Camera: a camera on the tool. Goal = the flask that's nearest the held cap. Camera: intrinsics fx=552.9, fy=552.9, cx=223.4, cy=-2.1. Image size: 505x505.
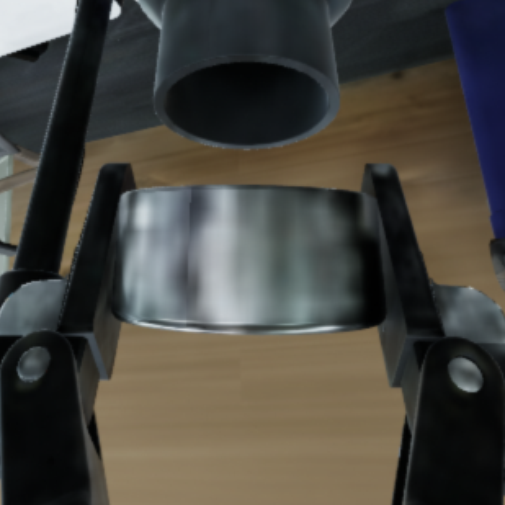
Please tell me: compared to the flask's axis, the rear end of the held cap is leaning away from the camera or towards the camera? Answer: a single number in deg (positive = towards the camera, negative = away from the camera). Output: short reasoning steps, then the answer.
If it were straight, the held cap would be seen about 69° from end-on
It's seen about 85° from end-on
Its rear end leans 85 - 69 = 16° away from the camera, so its leading end points towards the camera
=> -16
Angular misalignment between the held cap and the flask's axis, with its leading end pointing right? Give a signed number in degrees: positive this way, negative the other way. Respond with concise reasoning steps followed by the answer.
Leading end at (247, 197)
20 mm back along its center line: (247, 298)
If it were straight, that would be at (248, 296)
The difference has a component of 1.3 px left
At about 4.88 px/mm, that's 1.3 / 4.88 = 0.3 mm
Its rear end leans asin(0.3 / 20) = 1° that way, so its leading end points right
=> 1
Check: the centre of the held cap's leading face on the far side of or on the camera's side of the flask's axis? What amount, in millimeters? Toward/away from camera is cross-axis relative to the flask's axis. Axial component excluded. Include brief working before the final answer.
Leading end at (247, 197), flask at (246, 108)
Gap along the axis ≈ 24.5 mm
Pushed straight on, it lands at (245, 101)
Its miss has a component of 6.9 px towards the camera
Scale that way ≈ 1.98 px/mm
Offset = 6.9 / 1.98 = 3.5 mm
=> camera's side, 3.5 mm
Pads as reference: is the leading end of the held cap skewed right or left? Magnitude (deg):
0 degrees
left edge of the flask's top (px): (152, 109)
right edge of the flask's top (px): (341, 107)
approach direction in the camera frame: [0.01, -0.76, 0.65]
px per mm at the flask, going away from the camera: 1.9
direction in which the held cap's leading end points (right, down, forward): [0.01, -0.91, 0.41]
